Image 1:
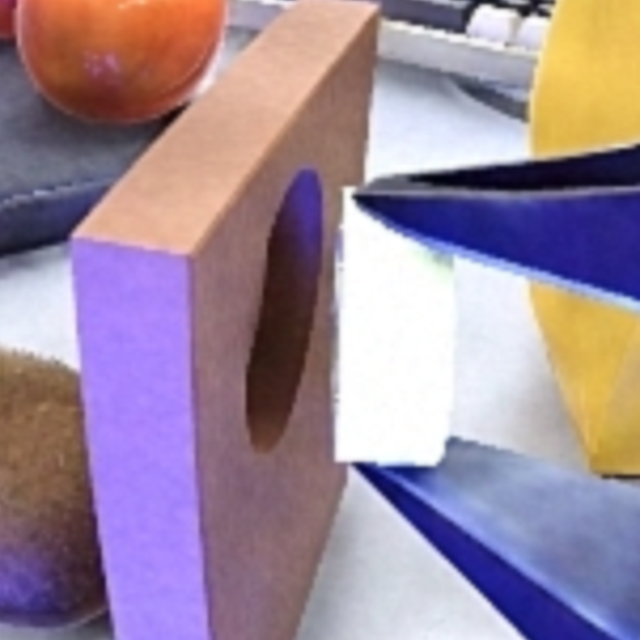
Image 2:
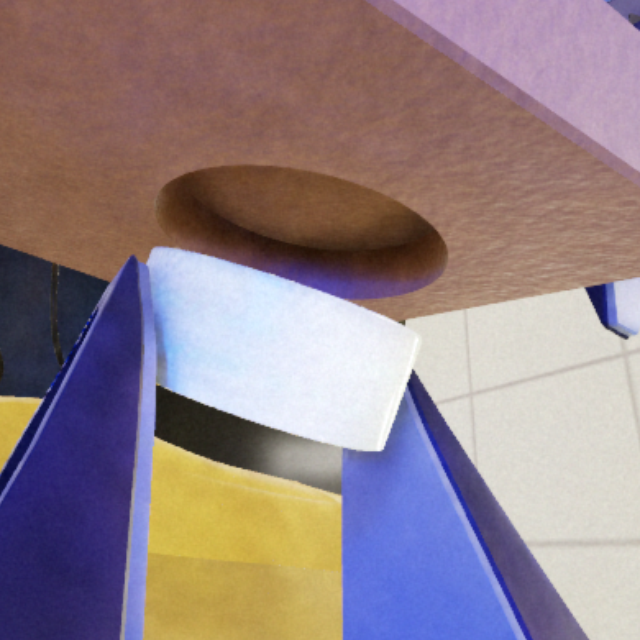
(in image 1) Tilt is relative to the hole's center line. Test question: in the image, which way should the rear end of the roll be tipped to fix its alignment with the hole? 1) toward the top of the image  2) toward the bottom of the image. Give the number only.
2

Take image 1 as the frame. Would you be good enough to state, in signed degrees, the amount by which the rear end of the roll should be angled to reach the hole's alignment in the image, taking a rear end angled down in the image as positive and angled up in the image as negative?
+7°

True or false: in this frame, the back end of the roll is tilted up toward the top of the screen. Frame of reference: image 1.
True

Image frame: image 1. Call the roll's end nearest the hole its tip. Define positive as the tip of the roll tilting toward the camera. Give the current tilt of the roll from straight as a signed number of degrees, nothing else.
12

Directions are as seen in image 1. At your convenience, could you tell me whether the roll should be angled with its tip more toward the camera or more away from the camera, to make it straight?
Away
